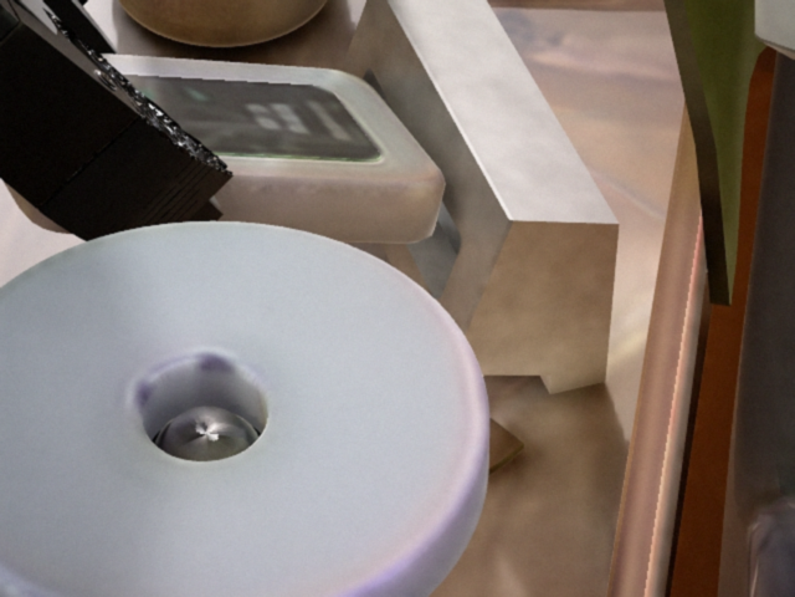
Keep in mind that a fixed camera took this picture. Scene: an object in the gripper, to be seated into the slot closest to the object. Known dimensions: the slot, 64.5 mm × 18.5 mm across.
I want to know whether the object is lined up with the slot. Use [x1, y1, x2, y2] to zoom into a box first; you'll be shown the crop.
[120, 0, 610, 490]
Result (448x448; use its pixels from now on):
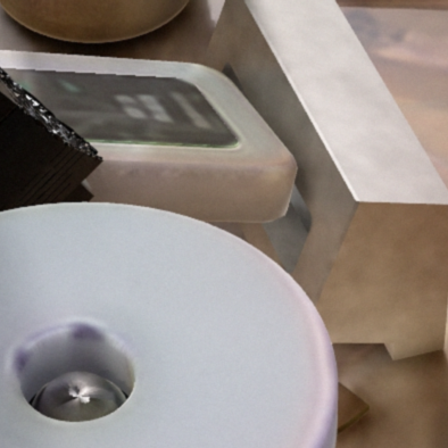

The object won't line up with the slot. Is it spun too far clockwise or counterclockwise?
It's spun 11° too far counterclockwise.

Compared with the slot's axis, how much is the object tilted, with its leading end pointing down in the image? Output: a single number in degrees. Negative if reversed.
0

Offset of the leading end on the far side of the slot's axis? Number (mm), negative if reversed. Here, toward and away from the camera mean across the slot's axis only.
-0.9
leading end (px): (258, 141)
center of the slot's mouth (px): (257, 166)
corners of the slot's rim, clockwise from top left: (227, 58), (314, 221), (290, 279), (205, 116)
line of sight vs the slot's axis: 63°
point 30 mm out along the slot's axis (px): (147, 162)
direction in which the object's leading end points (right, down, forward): [0.90, 0.02, 0.44]

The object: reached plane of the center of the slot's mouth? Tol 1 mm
yes
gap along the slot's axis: 0.5 mm
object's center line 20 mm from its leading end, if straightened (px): (185, 138)
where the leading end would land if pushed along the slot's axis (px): (260, 141)
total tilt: 0°
